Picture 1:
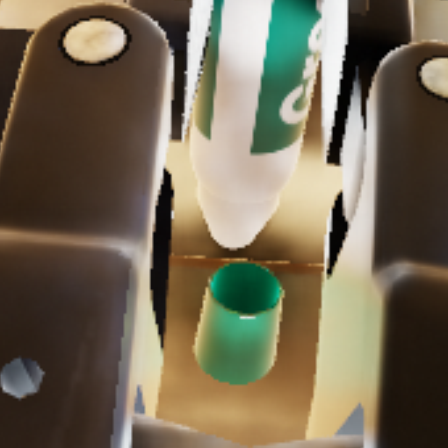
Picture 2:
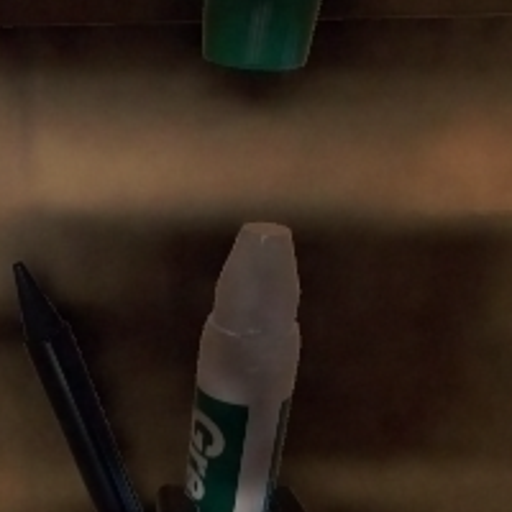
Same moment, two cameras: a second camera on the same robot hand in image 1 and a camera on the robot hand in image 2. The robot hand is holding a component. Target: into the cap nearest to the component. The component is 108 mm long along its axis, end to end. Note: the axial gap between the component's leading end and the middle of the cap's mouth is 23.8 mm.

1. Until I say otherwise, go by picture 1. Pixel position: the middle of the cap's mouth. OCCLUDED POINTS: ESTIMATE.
[245, 287]
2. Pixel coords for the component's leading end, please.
[232, 231]
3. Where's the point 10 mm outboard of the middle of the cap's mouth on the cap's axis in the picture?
[250, 255]
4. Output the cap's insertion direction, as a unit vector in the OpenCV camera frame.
[-0.08, 0.69, 0.72]
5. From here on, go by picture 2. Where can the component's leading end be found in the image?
[266, 228]
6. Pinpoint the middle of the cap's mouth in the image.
[253, 59]
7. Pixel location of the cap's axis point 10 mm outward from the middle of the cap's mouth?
[244, 126]
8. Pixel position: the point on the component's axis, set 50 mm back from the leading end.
[230, 480]
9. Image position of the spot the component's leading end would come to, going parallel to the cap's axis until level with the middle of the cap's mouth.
[292, 71]
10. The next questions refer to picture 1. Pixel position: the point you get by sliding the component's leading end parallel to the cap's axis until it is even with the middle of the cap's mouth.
[221, 314]
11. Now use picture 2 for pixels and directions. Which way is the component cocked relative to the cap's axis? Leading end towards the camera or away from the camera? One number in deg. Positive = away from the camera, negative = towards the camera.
+6
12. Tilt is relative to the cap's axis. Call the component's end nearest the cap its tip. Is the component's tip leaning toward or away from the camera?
It's leaning away from the camera.
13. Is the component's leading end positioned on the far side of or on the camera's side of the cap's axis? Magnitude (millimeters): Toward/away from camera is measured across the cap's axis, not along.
camera's side, 6.9 mm
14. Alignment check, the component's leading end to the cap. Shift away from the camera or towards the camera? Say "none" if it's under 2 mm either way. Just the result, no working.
away
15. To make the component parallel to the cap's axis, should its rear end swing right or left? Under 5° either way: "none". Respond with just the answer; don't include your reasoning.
none
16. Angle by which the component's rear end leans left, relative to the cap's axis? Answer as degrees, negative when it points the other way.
-1
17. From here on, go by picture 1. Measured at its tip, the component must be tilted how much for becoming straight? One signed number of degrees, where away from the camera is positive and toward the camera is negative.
-6°
